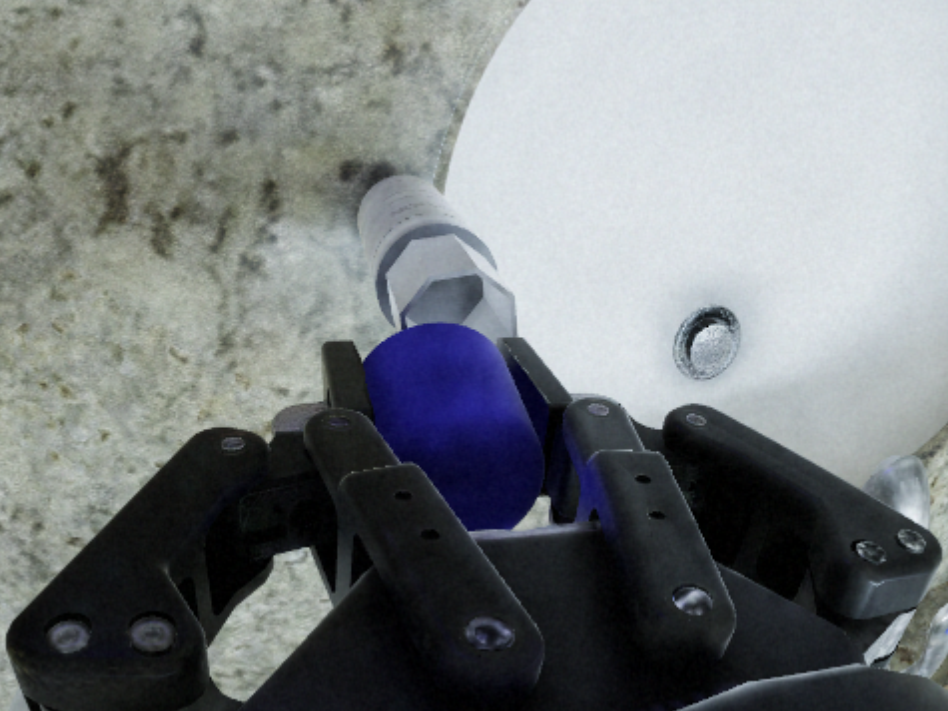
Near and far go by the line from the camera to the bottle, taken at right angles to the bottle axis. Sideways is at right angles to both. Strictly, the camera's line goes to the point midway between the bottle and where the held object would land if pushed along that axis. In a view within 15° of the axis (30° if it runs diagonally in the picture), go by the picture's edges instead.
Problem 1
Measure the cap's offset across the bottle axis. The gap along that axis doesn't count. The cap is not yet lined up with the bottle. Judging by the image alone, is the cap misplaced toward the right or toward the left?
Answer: Toward the left
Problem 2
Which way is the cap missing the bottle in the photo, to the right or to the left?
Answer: It's missing it to the left.
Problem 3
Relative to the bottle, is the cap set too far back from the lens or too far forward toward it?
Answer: Too far back from the lens, 4.8 mm.
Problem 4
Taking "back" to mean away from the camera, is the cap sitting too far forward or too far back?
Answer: too far back
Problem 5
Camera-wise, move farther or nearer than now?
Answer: Nearer
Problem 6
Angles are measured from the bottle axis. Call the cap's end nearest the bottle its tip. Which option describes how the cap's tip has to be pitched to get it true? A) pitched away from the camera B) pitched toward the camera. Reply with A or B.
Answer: A
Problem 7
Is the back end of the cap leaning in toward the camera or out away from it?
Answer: away
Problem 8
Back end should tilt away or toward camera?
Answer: toward
